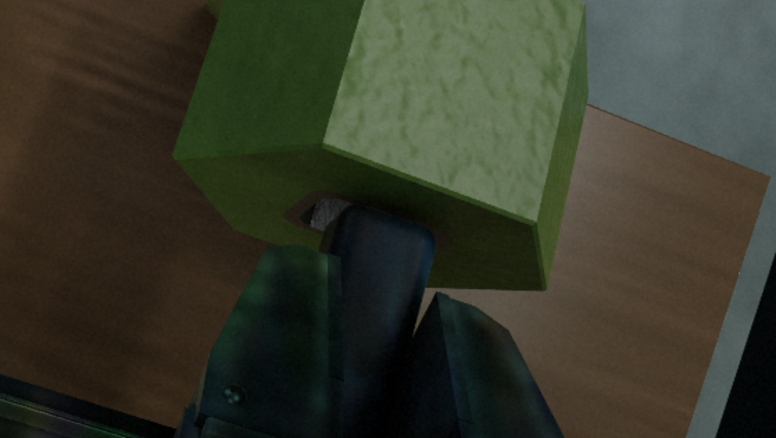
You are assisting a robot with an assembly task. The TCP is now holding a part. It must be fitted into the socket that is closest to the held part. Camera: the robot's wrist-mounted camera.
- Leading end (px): (383, 222)
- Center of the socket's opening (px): (365, 228)
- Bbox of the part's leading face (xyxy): [328, 195, 442, 247]
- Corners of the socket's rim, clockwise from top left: (293, 220), (327, 194), (443, 236), (400, 258)
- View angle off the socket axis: 73.4°
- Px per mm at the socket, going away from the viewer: 1.7
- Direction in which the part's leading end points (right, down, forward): [0.26, -0.91, 0.33]
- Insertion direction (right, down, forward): [0.25, -0.91, 0.33]
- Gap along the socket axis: 0.002 m
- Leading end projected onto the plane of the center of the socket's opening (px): (387, 209)
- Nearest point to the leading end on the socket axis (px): (362, 240)
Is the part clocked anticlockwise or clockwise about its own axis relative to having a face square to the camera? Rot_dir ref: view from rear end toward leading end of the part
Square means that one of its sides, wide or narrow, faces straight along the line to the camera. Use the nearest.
Clockwise
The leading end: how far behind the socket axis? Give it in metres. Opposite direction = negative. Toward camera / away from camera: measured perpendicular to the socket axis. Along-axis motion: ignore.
-0.013
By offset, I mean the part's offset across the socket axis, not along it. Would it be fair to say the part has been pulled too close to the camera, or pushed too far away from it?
pulled
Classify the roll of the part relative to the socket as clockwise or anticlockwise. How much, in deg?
Anticlockwise, 3.8°
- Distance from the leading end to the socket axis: 0.013 m
